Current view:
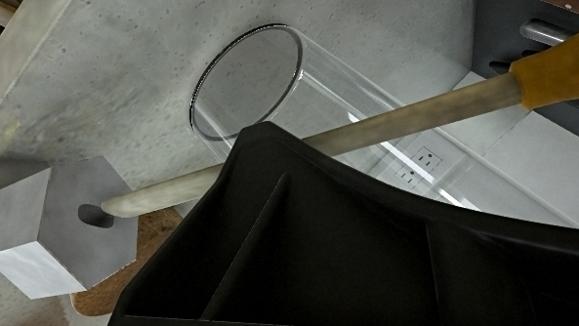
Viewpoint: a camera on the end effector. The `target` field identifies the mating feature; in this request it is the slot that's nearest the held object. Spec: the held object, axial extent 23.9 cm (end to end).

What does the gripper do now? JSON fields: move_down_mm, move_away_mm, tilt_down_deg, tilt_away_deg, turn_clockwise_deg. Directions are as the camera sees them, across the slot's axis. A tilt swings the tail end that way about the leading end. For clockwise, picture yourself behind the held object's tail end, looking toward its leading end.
{"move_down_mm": 0.4, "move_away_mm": 0.2, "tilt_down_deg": 0, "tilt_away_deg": 1, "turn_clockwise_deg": 0}
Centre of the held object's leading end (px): (113, 210)
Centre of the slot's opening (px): (96, 216)
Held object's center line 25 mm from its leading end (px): (153, 198)
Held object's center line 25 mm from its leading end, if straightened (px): (154, 197)
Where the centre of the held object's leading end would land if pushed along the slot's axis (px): (96, 215)
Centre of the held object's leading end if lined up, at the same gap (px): (114, 210)
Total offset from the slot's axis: 0 mm
